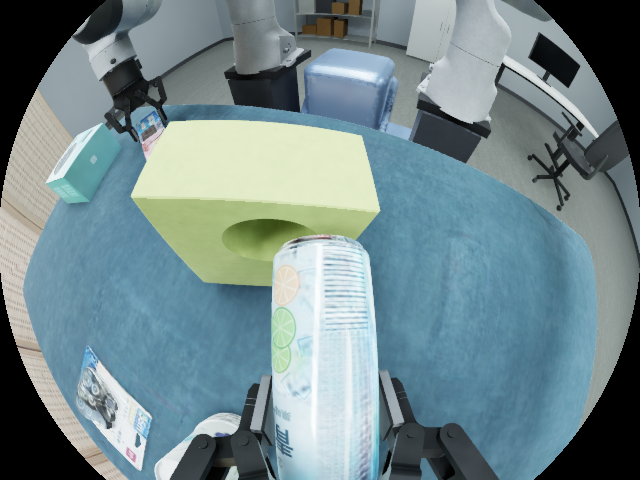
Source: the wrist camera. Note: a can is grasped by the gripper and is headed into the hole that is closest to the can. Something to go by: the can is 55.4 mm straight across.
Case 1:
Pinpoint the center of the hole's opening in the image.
(271, 244)
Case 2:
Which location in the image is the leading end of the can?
(321, 252)
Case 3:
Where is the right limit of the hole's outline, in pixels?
(321, 244)
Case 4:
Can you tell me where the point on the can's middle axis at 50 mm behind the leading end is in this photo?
(324, 339)
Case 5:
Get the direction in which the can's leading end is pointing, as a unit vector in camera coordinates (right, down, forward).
[-0.03, -0.91, 0.42]
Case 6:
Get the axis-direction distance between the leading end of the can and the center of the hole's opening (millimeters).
3 mm
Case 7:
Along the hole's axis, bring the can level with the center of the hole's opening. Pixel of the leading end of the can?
(320, 248)
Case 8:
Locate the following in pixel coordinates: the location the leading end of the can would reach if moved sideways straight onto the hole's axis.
(271, 248)
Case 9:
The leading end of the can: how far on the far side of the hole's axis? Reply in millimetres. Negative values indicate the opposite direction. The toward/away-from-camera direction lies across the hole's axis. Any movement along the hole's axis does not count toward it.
6
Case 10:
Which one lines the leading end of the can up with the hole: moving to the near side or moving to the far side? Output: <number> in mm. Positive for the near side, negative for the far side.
6
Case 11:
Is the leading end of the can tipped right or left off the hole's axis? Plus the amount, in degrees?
Right, 1°
